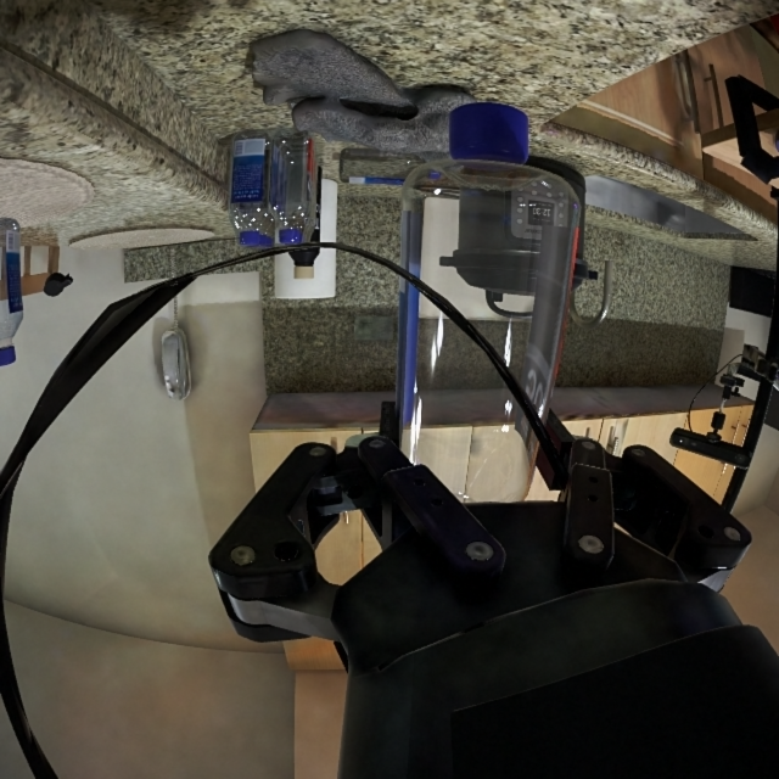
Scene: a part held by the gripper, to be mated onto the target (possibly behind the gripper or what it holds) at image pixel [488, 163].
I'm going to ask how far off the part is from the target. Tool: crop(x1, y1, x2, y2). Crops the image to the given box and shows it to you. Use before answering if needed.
crop(320, 100, 630, 410)
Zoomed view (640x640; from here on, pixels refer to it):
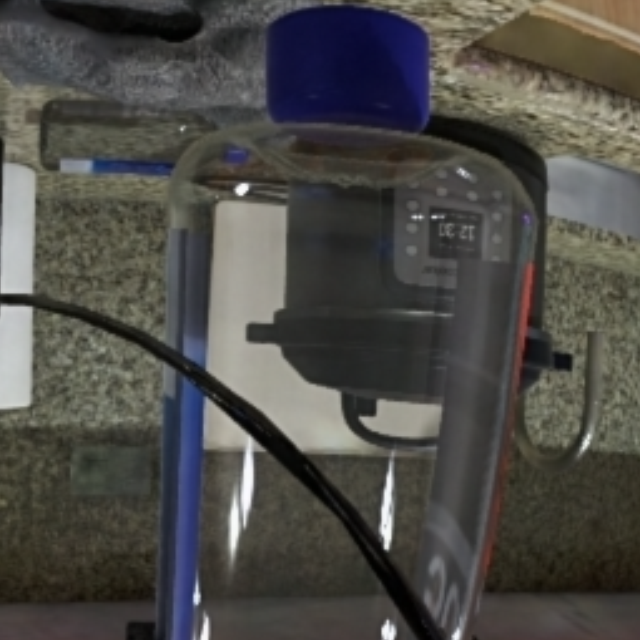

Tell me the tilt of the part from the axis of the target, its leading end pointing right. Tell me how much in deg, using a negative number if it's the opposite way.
2

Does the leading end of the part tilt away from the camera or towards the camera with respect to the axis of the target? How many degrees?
8 degrees towards

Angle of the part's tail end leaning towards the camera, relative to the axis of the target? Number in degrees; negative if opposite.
-8

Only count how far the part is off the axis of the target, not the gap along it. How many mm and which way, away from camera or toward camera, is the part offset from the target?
8.4 mm toward the camera.
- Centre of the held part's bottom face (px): (350, 144)
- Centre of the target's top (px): (348, 131)
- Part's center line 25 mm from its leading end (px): (342, 279)
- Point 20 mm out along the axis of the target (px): (346, 231)
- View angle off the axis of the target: 73 degrees
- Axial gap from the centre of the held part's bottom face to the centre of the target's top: 5.2 mm
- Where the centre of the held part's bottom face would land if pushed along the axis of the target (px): (350, 118)
